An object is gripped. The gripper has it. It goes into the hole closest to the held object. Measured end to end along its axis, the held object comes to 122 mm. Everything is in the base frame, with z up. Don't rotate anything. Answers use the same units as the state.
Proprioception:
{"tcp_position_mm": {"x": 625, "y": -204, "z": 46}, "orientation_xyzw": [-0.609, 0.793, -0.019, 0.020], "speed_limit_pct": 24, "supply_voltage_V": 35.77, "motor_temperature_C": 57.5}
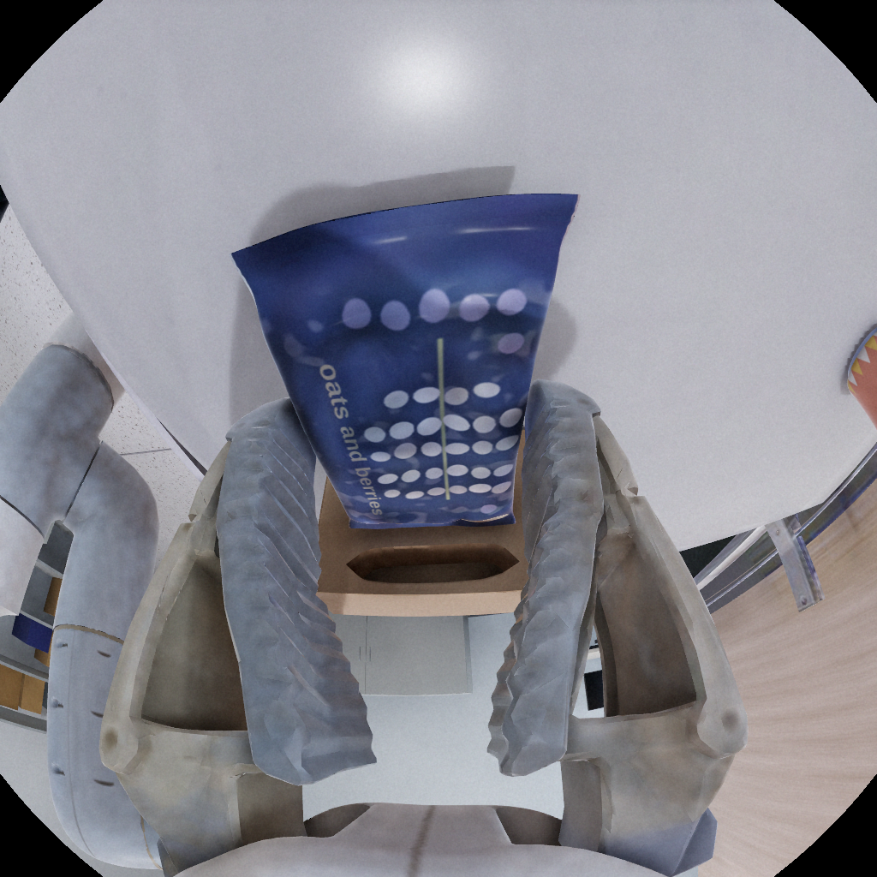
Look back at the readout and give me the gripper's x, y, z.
{"x": 625, "y": -204, "z": 46}
